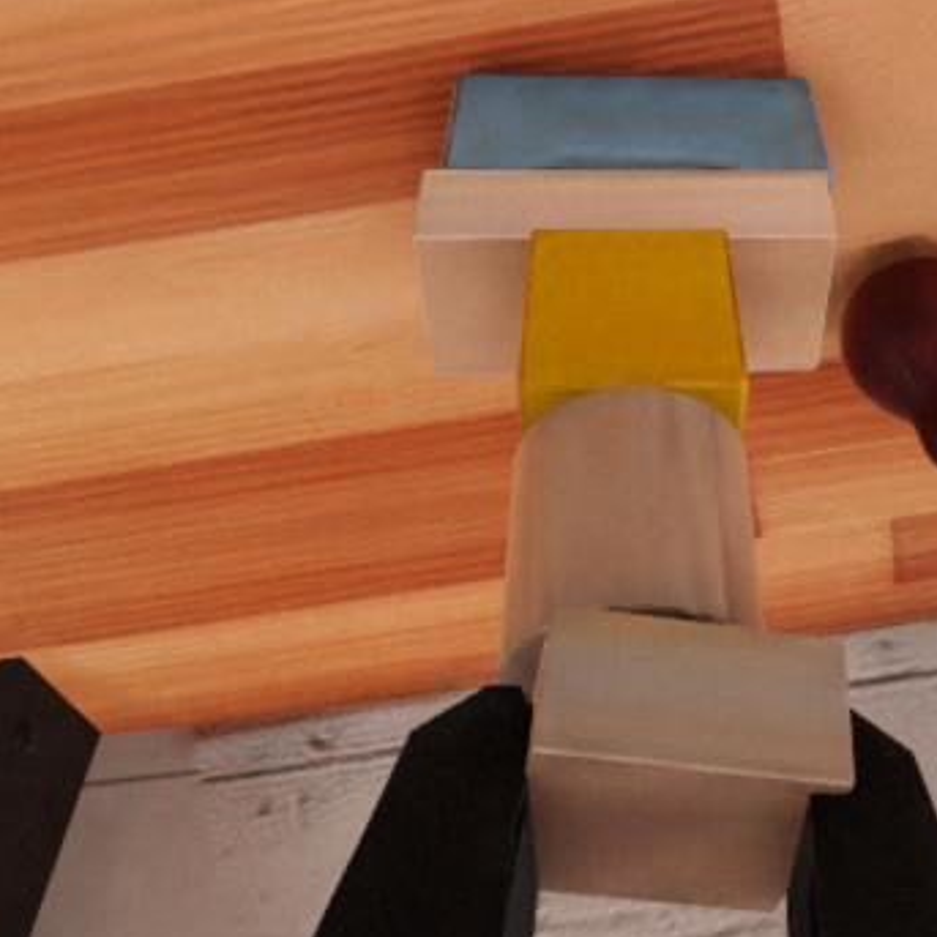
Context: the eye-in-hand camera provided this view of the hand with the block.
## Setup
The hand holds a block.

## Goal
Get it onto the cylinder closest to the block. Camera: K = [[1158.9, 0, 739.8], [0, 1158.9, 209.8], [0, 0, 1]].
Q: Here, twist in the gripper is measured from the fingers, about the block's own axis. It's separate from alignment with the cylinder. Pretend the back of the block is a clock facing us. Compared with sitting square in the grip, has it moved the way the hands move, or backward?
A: It has moved the way the hands move, 9°.
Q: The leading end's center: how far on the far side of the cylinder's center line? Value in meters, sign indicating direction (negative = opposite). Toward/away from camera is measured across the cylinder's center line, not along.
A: -0.002
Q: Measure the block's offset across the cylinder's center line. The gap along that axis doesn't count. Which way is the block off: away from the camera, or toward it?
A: toward
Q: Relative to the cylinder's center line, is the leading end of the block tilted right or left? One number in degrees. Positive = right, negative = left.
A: 5
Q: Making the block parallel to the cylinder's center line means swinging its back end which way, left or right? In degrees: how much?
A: 5 deg right
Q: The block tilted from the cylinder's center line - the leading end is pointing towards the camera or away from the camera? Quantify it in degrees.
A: 0 deg
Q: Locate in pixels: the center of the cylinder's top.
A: (634, 684)
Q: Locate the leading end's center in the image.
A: (674, 695)
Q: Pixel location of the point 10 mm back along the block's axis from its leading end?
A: (669, 791)
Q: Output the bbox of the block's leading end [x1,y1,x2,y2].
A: [521, 600, 846, 774]
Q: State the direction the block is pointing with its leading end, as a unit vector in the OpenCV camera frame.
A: [0.00, -0.63, 0.78]
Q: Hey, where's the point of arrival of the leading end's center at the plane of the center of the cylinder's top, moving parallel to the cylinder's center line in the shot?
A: (673, 674)
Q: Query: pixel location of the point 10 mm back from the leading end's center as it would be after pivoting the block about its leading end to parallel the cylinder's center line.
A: (678, 791)
